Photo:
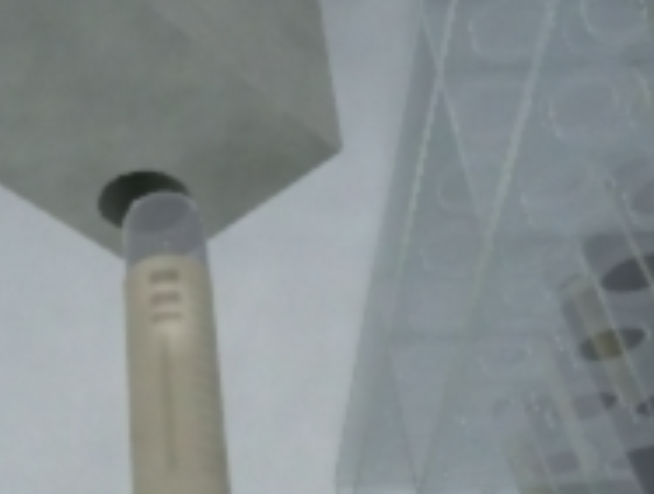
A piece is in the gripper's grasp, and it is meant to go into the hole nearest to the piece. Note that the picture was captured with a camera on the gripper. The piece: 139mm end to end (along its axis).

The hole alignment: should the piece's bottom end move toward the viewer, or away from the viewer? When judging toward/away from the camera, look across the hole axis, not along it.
Away
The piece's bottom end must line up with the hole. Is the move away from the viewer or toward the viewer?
Away
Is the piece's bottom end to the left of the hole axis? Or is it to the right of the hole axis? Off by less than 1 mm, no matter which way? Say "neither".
Right
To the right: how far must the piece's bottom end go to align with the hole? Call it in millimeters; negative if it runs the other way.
-2.2
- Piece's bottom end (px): (163, 211)
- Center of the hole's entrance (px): (144, 203)
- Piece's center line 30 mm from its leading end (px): (176, 421)
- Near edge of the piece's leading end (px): (161, 185)
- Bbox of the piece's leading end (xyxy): [125, 185, 200, 236]
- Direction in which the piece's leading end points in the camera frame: [-0.07, -0.79, 0.60]
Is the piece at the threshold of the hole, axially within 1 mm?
No
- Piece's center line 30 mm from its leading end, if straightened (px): (173, 421)
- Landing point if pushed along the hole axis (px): (160, 156)
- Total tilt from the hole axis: 0.6°
